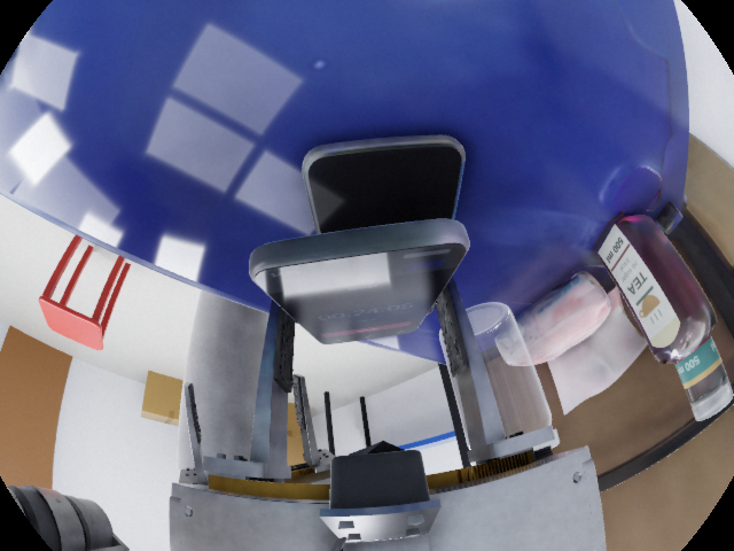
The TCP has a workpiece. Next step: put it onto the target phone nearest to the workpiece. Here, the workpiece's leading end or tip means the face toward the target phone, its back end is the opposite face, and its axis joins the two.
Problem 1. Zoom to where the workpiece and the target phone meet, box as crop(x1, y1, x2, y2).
crop(140, 0, 590, 450)
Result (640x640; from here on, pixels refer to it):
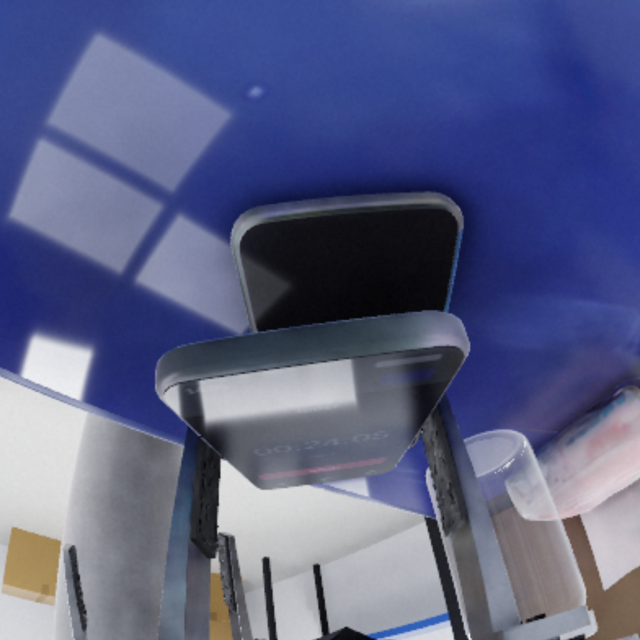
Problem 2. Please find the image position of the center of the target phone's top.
(353, 372)
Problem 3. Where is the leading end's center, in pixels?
(319, 426)
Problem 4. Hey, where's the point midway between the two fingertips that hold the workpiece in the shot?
(318, 412)
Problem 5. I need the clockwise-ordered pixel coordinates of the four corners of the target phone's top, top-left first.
(226, 223), (468, 202), (416, 450), (286, 469)
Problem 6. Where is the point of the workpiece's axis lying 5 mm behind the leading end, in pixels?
(320, 438)
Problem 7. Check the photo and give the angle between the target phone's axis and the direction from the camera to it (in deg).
49.6°
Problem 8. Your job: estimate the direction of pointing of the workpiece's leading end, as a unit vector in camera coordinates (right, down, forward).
[-0.14, -0.91, 0.38]
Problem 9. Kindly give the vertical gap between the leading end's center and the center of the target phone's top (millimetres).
29 mm
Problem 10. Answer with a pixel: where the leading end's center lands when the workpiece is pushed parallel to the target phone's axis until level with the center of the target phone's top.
(310, 371)
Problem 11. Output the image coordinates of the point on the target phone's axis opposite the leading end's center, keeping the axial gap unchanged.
(366, 426)
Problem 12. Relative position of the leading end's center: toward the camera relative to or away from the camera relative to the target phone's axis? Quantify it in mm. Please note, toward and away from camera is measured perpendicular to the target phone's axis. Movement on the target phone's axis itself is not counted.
toward, 7 mm
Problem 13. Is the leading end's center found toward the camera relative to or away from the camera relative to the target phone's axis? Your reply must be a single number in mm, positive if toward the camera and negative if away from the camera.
7
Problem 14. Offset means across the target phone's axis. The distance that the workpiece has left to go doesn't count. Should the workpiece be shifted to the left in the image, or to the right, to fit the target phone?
It should be shifted to the right.
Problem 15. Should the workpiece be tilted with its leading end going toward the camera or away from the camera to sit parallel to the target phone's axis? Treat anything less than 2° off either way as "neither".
away
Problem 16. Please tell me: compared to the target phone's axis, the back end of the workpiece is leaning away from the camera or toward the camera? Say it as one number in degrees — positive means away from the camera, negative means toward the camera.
16.2
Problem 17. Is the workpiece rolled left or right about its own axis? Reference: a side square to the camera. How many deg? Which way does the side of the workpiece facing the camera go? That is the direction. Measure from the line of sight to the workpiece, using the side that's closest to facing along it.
right, 0.5°
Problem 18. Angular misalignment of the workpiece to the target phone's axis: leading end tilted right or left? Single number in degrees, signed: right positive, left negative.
1.7
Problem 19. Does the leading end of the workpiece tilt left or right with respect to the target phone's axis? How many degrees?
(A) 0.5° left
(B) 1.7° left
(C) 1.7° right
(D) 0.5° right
C
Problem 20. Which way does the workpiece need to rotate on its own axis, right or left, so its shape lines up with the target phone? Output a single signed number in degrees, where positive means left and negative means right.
-0.7
